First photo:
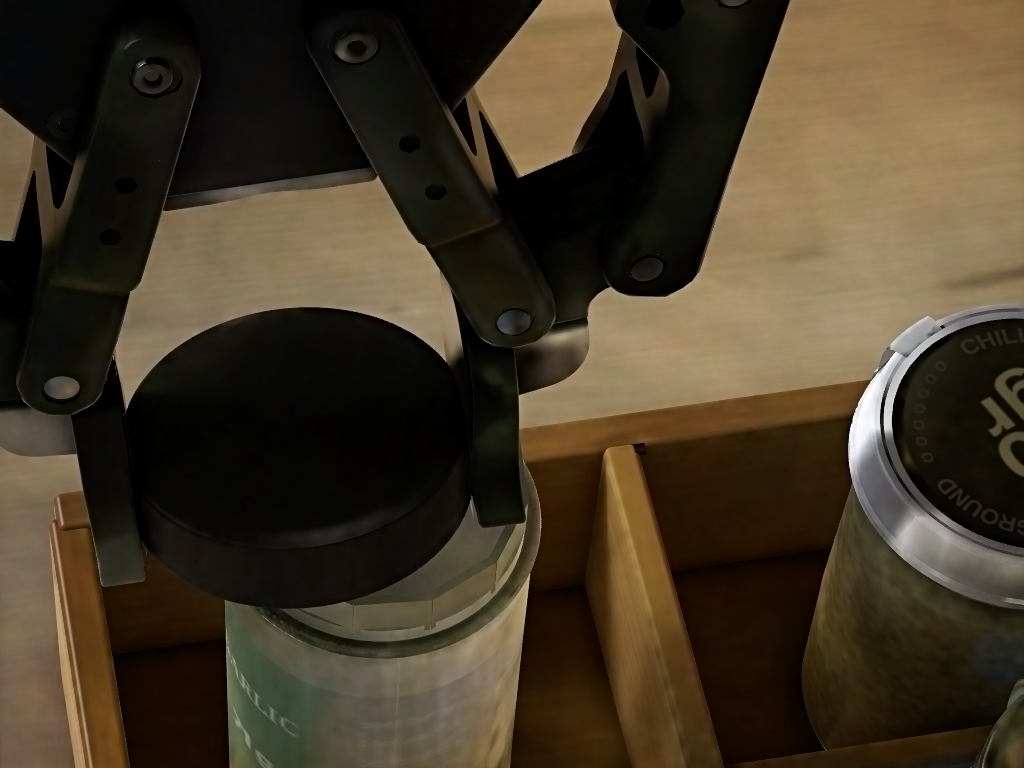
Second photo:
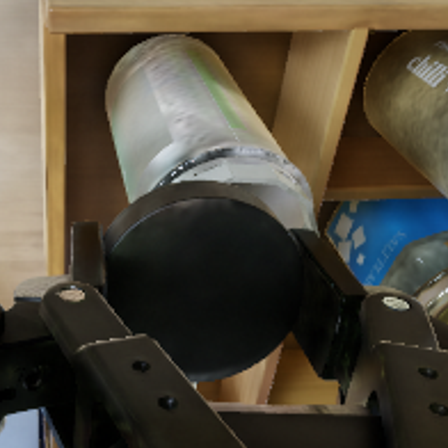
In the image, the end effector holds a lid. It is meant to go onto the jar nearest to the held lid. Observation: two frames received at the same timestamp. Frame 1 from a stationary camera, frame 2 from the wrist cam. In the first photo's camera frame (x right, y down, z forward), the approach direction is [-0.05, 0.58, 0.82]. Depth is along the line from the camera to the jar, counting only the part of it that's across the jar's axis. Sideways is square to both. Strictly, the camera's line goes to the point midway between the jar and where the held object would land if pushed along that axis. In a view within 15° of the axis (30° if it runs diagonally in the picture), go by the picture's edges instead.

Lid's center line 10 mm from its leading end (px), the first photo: [296, 433]
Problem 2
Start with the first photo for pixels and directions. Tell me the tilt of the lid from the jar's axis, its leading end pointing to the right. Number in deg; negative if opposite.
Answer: 5
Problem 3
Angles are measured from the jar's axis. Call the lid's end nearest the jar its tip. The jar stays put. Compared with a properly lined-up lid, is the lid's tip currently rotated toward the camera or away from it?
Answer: The tip is rotated 11° toward the camera.
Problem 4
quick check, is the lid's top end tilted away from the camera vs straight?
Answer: yes
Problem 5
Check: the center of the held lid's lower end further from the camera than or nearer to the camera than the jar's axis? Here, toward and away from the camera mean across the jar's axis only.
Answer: Nearer
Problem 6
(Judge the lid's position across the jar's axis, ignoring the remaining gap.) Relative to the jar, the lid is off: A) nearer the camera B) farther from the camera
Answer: A
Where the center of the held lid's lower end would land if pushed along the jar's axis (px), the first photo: [301, 504]
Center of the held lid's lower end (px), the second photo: [192, 274]
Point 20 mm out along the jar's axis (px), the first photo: [382, 401]
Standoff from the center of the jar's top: 6.0 mm
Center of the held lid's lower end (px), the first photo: [301, 482]
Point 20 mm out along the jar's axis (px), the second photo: [257, 300]
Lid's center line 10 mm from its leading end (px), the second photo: [199, 292]
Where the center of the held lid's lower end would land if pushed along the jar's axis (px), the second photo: [187, 260]
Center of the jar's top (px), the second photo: [234, 250]
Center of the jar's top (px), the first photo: [380, 478]
